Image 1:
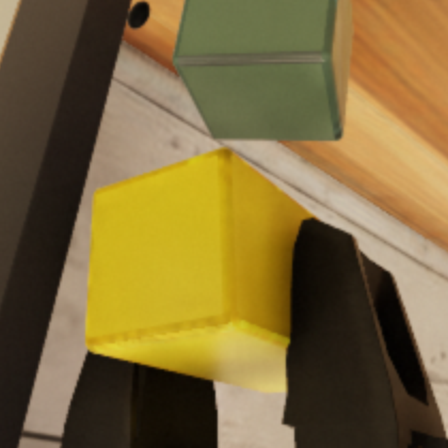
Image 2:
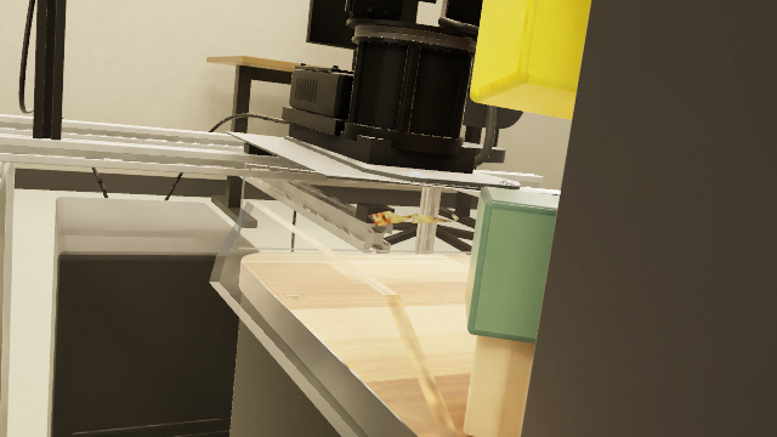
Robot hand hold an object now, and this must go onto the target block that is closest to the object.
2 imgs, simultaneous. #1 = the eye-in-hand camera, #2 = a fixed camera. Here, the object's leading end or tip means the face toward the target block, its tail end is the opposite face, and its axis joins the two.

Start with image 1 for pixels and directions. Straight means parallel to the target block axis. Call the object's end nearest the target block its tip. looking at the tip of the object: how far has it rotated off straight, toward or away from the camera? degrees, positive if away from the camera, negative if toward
+3°
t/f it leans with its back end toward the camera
true
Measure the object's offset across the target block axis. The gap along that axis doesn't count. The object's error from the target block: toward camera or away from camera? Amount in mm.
Away from camera, 12 mm.
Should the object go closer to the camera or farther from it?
Closer
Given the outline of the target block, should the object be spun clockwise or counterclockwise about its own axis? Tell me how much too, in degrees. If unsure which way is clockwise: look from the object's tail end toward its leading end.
clockwise, 19 deg
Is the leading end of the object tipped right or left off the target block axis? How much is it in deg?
left, 10 deg
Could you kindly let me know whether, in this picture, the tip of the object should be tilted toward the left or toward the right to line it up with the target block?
The tip should be tilted toward the right.
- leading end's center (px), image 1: [247, 224]
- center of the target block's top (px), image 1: [261, 105]
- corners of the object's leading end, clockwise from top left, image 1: [90, 186], [226, 140], [368, 253], [259, 276]
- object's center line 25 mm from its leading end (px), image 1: [251, 349]
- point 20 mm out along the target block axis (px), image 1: [247, 199]
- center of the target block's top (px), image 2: [548, 199]
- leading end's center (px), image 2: [620, 116]
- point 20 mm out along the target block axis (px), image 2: [562, 111]
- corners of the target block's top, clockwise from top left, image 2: [480, 184], [601, 200], [630, 218], [484, 199]
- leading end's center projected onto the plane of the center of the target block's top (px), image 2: [604, 208]
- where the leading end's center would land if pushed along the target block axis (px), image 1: [260, 136]
